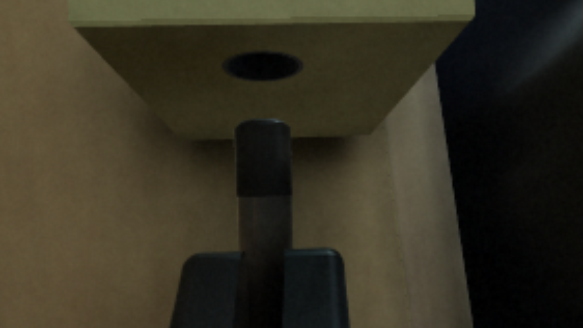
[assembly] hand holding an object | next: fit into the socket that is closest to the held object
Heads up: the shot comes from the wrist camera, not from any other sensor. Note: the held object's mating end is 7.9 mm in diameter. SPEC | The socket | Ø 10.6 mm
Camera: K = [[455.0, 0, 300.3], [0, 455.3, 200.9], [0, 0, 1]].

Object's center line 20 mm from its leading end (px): [266, 263]
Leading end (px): [261, 121]
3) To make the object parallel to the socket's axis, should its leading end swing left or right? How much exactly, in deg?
0°
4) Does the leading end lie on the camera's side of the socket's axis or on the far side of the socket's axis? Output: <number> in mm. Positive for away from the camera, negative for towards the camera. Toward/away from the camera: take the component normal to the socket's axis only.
-3
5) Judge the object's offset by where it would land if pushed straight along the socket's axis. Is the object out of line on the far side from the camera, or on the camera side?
On the camera side, 3 mm.
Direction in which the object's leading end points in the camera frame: [-0.03, -1.00, -0.05]
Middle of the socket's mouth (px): [263, 67]
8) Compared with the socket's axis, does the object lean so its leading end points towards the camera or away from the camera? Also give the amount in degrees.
Towards, 8°
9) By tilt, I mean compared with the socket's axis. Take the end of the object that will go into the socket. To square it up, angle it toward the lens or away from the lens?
Away from the lens
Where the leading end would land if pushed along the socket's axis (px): [259, 58]
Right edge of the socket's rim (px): [298, 67]
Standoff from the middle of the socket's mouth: 9 mm
